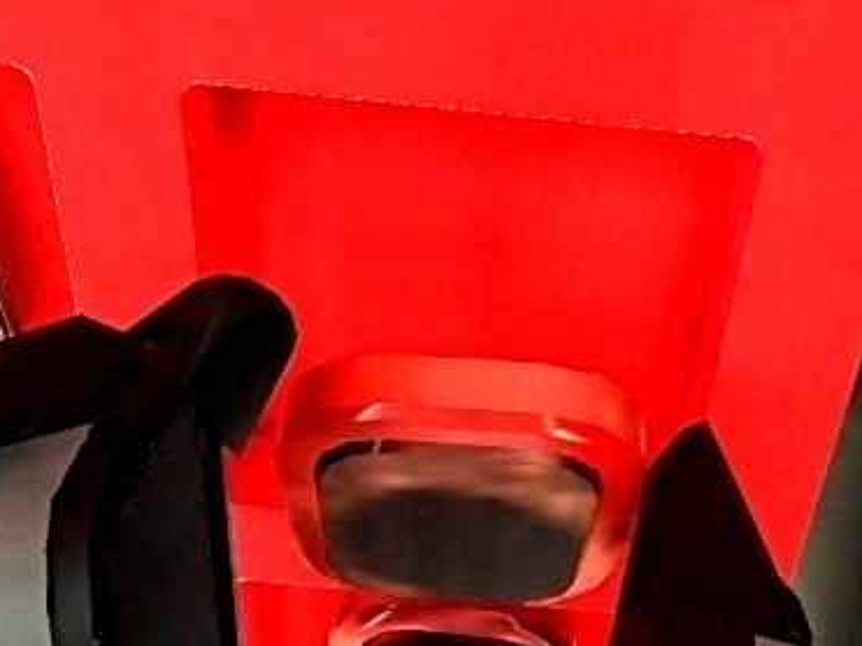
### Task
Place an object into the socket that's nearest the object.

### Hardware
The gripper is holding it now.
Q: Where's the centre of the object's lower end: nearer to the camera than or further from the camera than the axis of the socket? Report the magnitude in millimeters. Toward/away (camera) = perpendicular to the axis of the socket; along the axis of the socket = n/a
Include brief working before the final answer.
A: Leading end at [461, 446], socket at [460, 346]
Gap along the axis ≈ 11.5 mm
Pushed straight in, it lands at [466, 370]
Its miss has a component of 24.2 px further from the camera
Scale that way ≈ 7.77 px/mm
Offset = 24.2 / 7.77 = 3.1 mm
=> 3.1 mm further

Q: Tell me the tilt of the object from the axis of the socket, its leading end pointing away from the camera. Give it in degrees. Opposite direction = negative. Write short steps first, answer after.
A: Leading end at [461, 446]
10 mm back along its center line: [454, 541]
If it were straight, that would be at [455, 520]
The difference has a component of 25.2 px further from the camera
At about 7.55 px/mm, that's 25.2 / 7.55 = 3.3 mm
Its tail end leans asin(3.3 / 10) = 19° that way, so its leading end points nearer to the camera
=> -19

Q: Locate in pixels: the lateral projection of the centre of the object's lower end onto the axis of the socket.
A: [454, 421]
